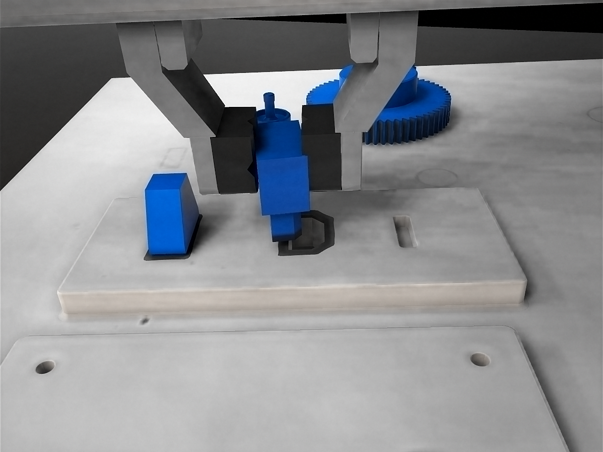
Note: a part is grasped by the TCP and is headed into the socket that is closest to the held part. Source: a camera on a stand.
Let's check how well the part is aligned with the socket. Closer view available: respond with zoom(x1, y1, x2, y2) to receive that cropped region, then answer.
zoom(170, 90, 380, 300)
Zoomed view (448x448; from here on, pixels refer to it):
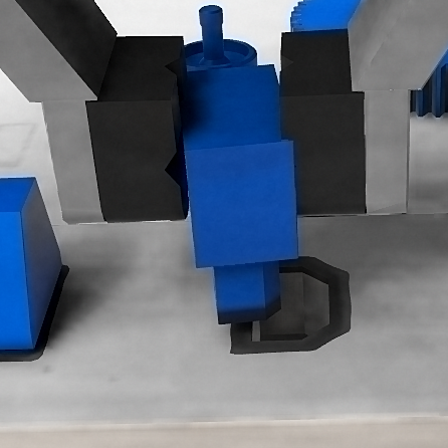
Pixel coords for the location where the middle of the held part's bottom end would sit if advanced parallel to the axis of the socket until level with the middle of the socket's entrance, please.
[246, 305]
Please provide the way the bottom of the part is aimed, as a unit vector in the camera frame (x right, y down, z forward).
[0.04, 0.82, 0.57]
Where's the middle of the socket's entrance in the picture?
[291, 302]
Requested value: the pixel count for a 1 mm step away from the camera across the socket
4.0
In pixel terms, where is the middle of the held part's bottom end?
[245, 284]
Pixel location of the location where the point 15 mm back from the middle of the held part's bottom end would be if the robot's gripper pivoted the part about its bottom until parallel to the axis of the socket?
[237, 181]
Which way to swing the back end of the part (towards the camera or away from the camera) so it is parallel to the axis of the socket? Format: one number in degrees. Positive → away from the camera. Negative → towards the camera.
+4
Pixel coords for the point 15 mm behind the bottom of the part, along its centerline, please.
[237, 184]
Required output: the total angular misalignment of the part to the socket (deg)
4
